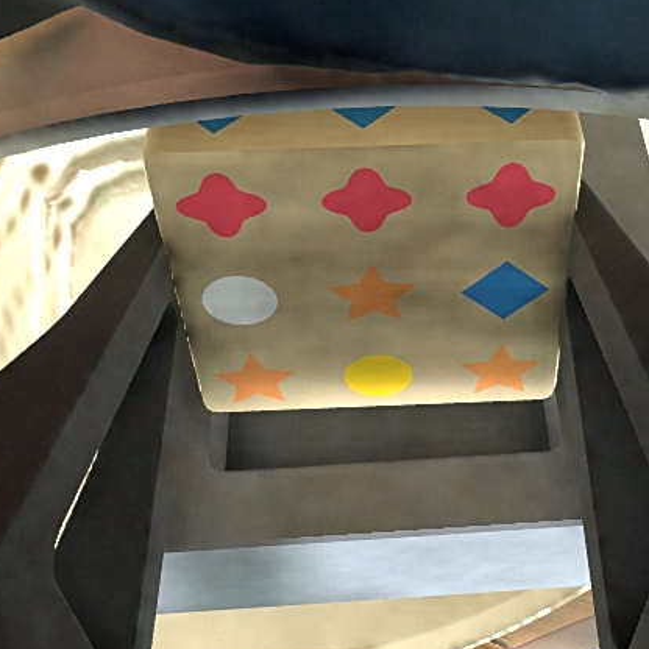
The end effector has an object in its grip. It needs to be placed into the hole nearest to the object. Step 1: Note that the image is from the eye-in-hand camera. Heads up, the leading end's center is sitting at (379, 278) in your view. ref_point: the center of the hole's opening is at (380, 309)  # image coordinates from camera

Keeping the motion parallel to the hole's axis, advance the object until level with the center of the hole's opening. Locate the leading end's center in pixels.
(380, 295)
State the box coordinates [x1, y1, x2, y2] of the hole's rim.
[206, 177, 564, 473]
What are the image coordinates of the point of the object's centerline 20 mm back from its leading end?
(374, 197)
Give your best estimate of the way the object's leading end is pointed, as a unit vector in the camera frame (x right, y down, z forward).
[0.01, 0.75, 0.66]
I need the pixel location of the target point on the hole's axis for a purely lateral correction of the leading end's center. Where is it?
(379, 293)
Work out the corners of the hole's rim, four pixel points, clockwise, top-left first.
(230, 193), (521, 177), (564, 450), (206, 473)
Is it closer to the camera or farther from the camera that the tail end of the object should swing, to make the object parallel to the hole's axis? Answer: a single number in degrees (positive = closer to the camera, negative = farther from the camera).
7.0
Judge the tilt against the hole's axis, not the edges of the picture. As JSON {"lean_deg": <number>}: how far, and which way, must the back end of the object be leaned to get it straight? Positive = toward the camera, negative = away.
{"lean_deg": 7.0}
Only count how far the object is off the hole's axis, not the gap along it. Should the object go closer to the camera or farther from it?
Closer
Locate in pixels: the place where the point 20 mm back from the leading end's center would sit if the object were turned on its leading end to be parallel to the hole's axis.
(373, 208)
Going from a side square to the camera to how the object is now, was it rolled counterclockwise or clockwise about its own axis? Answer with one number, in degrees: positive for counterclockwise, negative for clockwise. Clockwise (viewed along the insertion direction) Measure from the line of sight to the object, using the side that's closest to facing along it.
-2.1
